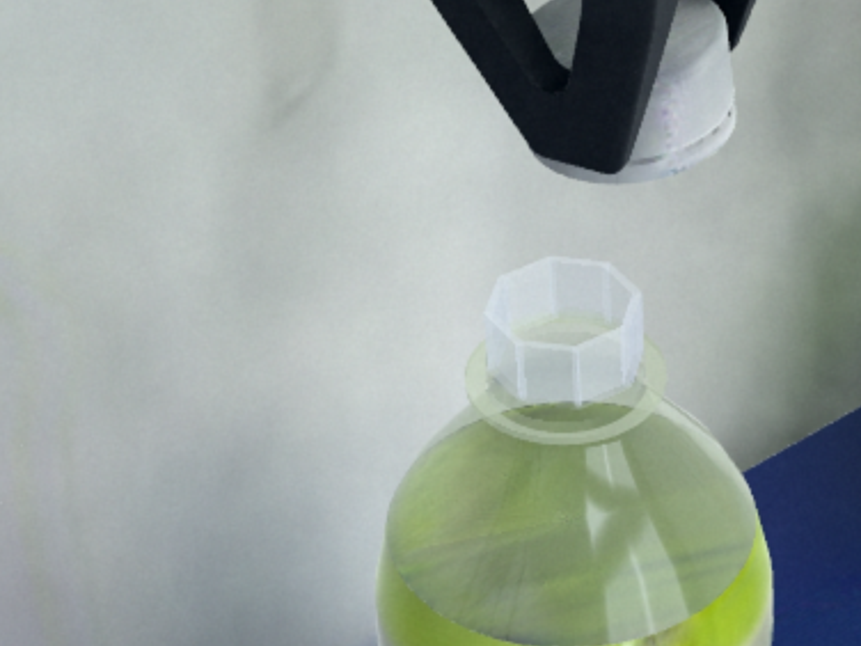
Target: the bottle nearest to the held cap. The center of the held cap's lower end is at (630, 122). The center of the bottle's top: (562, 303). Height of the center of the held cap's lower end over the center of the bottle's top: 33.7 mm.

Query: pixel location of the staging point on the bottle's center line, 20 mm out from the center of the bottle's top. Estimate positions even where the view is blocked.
(556, 197)

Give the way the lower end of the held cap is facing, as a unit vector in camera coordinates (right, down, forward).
[0.12, 0.77, 0.63]

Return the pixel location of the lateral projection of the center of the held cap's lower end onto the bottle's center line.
(552, 121)

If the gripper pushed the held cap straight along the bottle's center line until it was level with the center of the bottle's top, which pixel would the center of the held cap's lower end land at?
(636, 304)

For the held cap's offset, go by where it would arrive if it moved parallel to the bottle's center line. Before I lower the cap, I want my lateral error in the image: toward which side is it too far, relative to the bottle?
The right.

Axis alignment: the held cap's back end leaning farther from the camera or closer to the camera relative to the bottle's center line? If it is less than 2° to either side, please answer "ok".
ok

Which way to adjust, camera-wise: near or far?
Far.
